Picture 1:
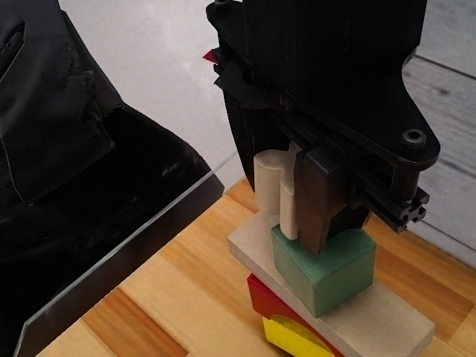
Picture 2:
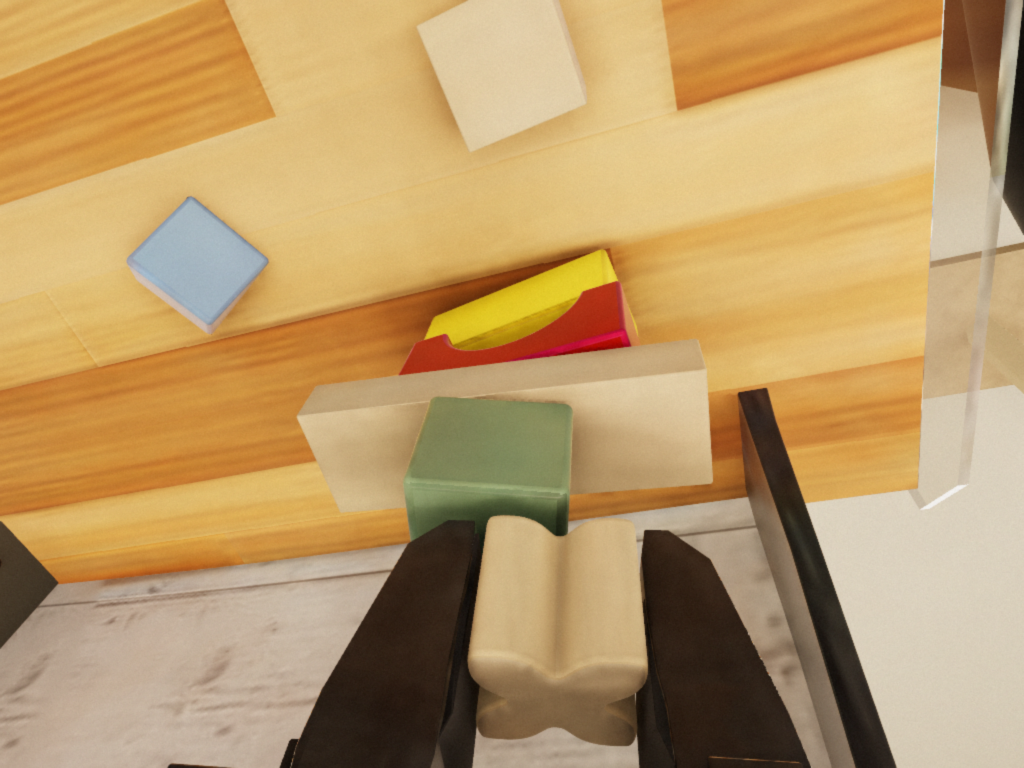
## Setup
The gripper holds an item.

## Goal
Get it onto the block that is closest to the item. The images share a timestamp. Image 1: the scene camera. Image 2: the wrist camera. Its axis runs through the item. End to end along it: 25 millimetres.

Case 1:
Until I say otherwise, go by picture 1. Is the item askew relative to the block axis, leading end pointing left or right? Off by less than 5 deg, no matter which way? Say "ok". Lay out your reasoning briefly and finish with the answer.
Leading end at (297, 208)
10 mm back along its center line: (298, 190)
If it were straight, that would be at (296, 192)
The difference has a component of 1.7 px right
At about 2.72 px/mm, that's 1.7 / 2.72 = 0.6 mm
Its tail end leans asin(0.6 / 10) = 3° that way, so its leading end points left
=> ok

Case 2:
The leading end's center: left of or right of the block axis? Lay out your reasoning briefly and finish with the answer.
Leading end at (297, 208), block at (322, 234)
Gap along the axis ≈ 3.0 mm
Pushed straight on, it lands at (297, 213)
Its miss has a component of 23.6 px left
Scale that way ≈ 2.65 px/mm
Offset = 23.6 / 2.65 = 8.9 mm
=> left

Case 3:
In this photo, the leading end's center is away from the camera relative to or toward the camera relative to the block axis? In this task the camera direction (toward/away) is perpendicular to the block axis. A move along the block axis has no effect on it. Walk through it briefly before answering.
Picture 1: leading end at (297, 208), block at (322, 234)
Picture 2: leading end at (559, 560), block at (486, 549)
Let g be the gap along the axis, d the offset away from picture 1's camera, and s the offset to the right in picture 1
s ≈ -8.9 mm
In picture 1 it looks 9.6 mm out along the axis: 0.59 g + 0.81 d + 0.03 s = 9.6
In picture 2 it looks 12.8 mm across the axis (right is positive): 0.9 d - 0.43 s = 12.8
Solving: g = 3.0 mm, d = 10.0 mm
=> away

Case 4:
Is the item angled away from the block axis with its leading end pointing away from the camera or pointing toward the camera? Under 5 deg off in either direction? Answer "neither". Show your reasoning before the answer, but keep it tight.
Leading end at (297, 208)
10 mm back along its center line: (298, 190)
If it were straight, that would be at (296, 192)
The difference has a component of 1.3 px away from the camera
At about 2.06 px/mm, that's 1.3 / 2.06 = 0.6 mm
Its tail end leans asin(0.6 / 10) = 3° that way, so its leading end points toward the camera
=> neither
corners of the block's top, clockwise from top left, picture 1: (268, 227), (330, 193), (378, 242), (312, 281)
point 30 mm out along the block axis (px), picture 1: (322, 181)
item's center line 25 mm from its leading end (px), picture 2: (555, 705)
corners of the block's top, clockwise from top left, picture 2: (401, 483), (569, 494), (563, 608), (416, 596)
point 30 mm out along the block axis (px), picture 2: (458, 708)
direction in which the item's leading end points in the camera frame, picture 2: [0.08, -0.60, 0.79]
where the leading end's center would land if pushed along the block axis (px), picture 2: (560, 547)

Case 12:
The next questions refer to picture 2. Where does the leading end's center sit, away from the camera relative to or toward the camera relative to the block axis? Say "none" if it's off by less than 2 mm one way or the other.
toward

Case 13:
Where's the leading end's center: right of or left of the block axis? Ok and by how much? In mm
right, 13.1 mm
